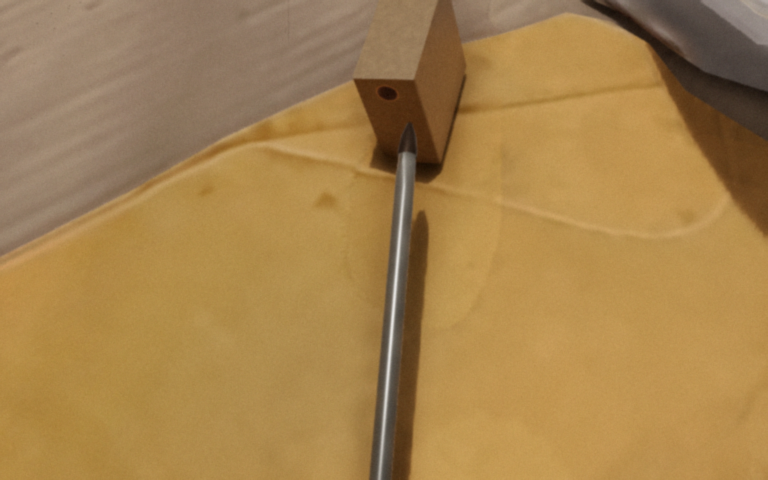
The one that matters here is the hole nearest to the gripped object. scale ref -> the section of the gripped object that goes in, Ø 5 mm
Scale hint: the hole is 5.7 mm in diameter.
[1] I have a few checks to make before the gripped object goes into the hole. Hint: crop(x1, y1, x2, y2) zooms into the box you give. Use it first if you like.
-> crop(330, 50, 510, 230)
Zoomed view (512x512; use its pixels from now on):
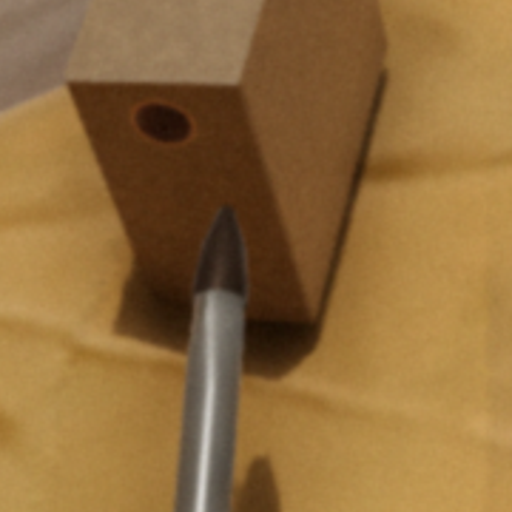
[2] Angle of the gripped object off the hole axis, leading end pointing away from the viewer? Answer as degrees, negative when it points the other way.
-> -4
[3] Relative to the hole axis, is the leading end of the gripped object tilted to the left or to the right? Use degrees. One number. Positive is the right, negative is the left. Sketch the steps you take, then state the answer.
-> Leading end at (227, 209)
20 mm back along its center line: (211, 400)
If it were straight, that would be at (175, 385)
The difference has a component of 39.5 px to the right
At about 11.24 px/mm, that's 39.5 / 11.24 = 3.5 mm
Its back end leans asin(3.5 / 20) = 10° that way, so its leading end points to the left
Answer: -10
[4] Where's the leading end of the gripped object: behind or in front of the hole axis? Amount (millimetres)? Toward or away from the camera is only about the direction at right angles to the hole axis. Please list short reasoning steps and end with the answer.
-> Leading end at (227, 209), hole at (163, 123)
Gap along the axis ≈ 9.6 mm
Pushed straight in, it lands at (250, 130)
Its miss has a component of 19.7 px toward the viewer
Scale that way ≈ 6.58 px/mm
Offset = 19.7 / 6.58 = 3.0 mm
Answer: in front, 3.0 mm
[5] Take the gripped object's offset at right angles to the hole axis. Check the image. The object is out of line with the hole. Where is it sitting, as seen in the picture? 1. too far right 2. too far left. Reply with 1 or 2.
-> 1
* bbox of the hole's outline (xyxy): [134, 103, 191, 143]
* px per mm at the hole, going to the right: 10.5
